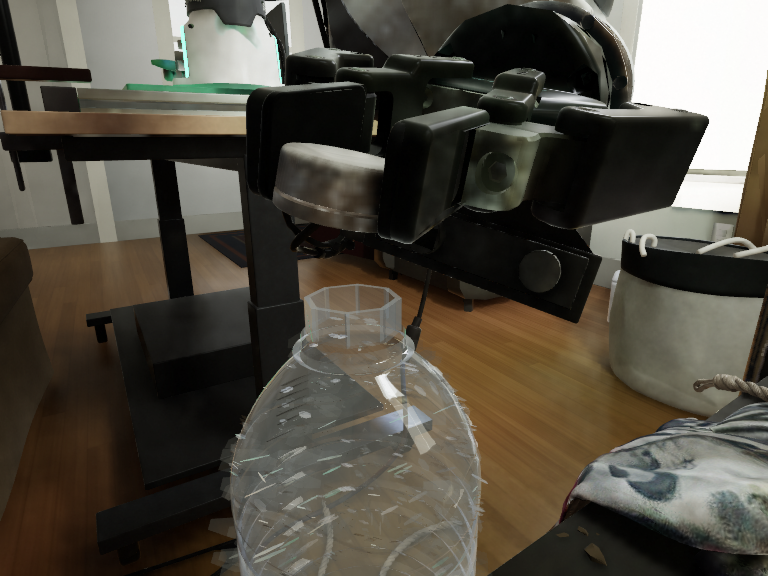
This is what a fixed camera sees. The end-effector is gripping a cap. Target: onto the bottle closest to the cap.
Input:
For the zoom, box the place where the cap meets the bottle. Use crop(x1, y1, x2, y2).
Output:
crop(190, 140, 440, 390)
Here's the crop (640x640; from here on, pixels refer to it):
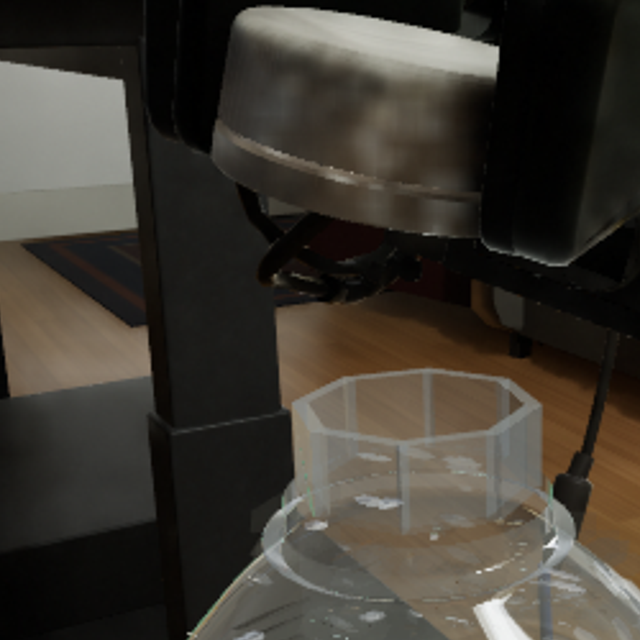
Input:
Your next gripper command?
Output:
Tilt the cap's tail end 12° left and 5° away from the camera, pivoting on its lower end. Shift the cap 2.2 mm right and 4.6 mm away from the camera. Then push it straight on.
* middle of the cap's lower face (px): x=383, y=185
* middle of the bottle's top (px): x=416, y=403
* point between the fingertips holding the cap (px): x=340, y=72
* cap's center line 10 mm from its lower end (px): x=404, y=65
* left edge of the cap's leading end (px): x=212, y=152
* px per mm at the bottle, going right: 10.8
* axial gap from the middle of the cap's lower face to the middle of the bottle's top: 20.8 mm
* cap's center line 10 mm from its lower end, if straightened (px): x=379, y=61
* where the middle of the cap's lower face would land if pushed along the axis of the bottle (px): x=391, y=420
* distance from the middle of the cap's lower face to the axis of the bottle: 5.1 mm
